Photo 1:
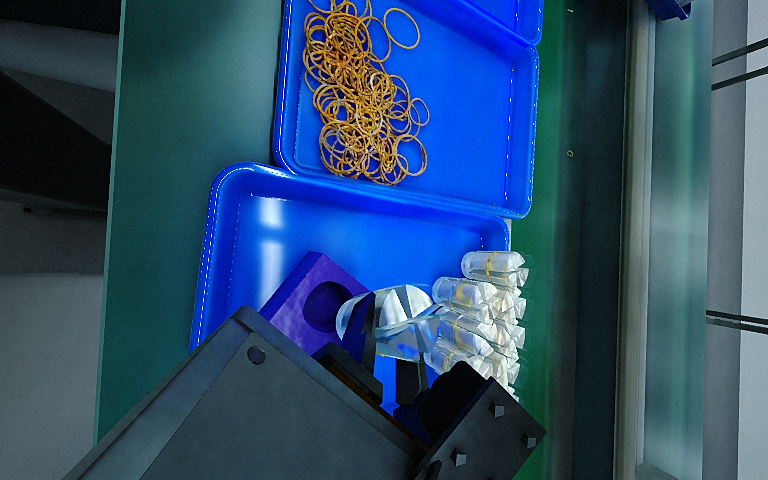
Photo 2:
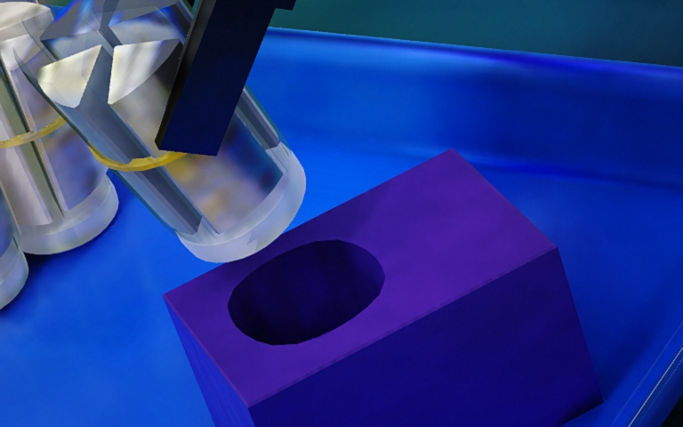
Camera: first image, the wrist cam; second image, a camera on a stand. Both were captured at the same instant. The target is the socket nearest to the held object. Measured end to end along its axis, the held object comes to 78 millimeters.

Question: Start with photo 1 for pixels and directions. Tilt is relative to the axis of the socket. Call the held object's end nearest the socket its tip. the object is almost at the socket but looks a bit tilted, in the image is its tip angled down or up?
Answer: its tip is angled down.

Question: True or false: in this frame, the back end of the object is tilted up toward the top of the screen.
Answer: True

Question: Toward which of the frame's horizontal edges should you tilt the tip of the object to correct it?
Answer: Toward the top edge

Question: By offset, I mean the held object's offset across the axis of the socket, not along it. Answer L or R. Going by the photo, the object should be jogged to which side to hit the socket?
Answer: L

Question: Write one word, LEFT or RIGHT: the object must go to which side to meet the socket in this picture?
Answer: LEFT

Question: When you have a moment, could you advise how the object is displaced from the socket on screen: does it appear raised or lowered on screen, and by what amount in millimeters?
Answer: Lowered, 9.3 mm

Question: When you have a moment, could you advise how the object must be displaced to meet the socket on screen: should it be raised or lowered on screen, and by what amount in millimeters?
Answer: Raised, 9.3 mm

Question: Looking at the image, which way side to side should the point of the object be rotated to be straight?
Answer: Right

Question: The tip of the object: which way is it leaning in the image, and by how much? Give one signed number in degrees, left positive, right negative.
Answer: 6°

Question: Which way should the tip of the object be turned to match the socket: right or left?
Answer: Right
